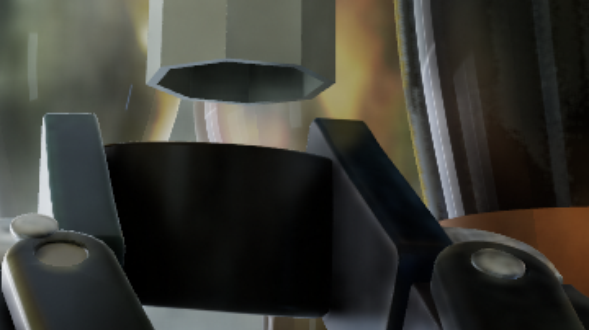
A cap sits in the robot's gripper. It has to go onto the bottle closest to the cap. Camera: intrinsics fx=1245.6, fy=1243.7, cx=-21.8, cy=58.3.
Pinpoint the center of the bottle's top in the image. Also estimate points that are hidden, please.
(237, 84)

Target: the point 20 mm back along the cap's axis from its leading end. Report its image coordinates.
(207, 310)

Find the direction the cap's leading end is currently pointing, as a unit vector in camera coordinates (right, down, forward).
[0.07, -0.98, 0.16]

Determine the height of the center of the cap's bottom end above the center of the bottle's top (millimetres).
11.3 mm

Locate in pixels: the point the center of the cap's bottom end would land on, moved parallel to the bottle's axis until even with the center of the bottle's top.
(214, 70)

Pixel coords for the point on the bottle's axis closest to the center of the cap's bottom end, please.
(236, 165)

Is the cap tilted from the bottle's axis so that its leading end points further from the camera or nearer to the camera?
nearer

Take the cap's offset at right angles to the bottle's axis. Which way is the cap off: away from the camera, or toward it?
toward

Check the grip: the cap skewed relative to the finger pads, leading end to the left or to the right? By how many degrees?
right, 2°

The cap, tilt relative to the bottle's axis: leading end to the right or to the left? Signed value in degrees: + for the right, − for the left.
1

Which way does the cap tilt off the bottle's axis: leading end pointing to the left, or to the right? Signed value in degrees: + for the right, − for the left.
1

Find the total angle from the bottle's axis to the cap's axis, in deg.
6°
